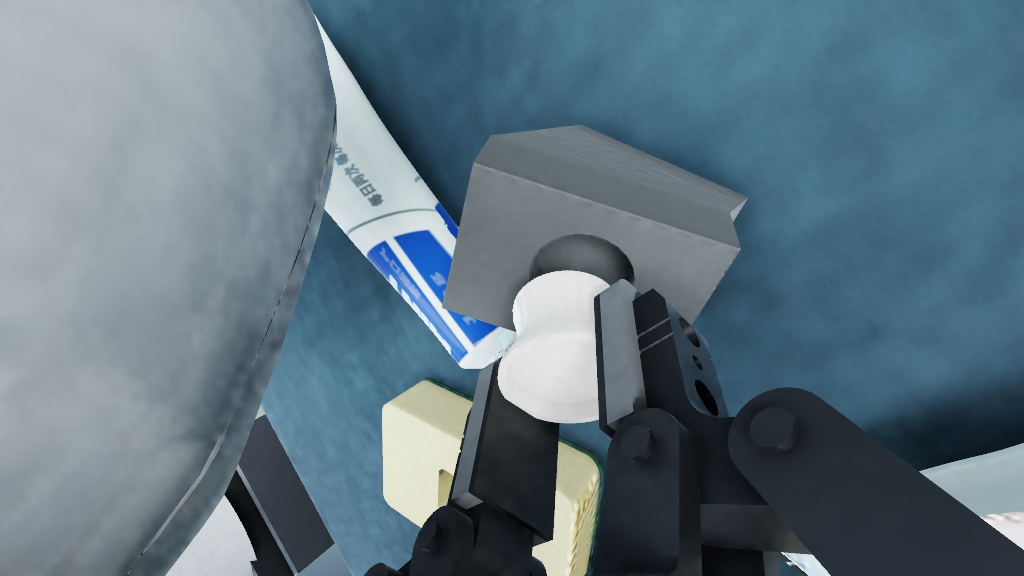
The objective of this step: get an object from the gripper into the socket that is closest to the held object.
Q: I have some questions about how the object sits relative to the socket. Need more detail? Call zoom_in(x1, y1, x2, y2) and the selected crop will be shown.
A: zoom_in(410, 220, 680, 490)
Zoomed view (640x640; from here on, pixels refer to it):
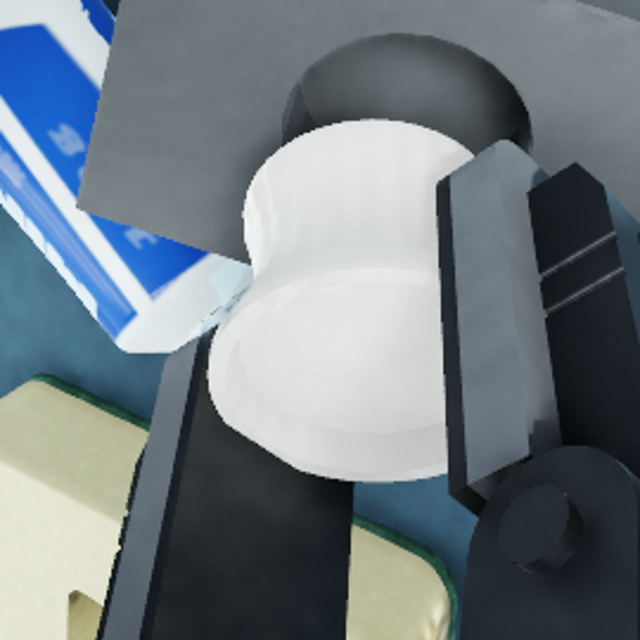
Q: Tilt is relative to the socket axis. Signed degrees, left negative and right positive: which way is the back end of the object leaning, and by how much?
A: +8°
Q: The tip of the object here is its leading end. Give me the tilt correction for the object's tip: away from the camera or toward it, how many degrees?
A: Away from the camera, 5°
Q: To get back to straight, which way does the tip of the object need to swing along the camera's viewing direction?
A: Away from the camera
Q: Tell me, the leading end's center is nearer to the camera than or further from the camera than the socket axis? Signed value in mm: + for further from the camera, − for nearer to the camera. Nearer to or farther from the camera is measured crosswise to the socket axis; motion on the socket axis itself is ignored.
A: -0.6
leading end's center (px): (370, 217)
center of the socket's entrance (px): (404, 142)
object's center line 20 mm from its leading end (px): (375, 368)
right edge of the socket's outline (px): (531, 161)
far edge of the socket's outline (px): (388, 237)
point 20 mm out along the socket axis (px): (388, 254)
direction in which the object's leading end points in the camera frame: [0.06, -0.66, 0.75]
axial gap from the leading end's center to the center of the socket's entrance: 15.4 mm
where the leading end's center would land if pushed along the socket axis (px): (385, 134)
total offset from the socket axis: 2.4 mm
